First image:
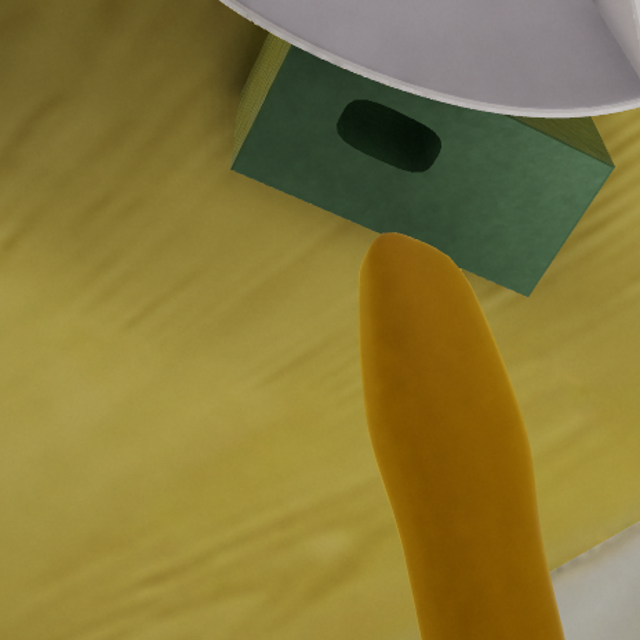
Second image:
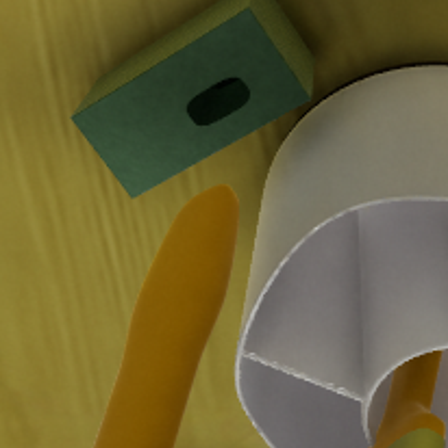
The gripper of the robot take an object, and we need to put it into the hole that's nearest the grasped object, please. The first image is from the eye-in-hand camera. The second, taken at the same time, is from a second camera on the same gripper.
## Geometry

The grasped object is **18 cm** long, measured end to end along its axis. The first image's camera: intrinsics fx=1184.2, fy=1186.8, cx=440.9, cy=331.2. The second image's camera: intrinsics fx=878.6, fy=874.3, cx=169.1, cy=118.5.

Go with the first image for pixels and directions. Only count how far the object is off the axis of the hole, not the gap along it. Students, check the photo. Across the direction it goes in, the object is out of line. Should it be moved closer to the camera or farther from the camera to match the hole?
Farther
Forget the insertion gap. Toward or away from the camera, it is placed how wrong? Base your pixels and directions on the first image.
Too much toward the camera
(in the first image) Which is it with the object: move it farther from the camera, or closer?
Move it farther from the camera, 6.7 mm.
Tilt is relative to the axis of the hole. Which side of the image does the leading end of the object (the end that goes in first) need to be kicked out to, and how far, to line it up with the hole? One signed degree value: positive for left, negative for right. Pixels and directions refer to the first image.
-2°
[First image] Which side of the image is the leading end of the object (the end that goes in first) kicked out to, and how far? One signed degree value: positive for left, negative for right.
2°
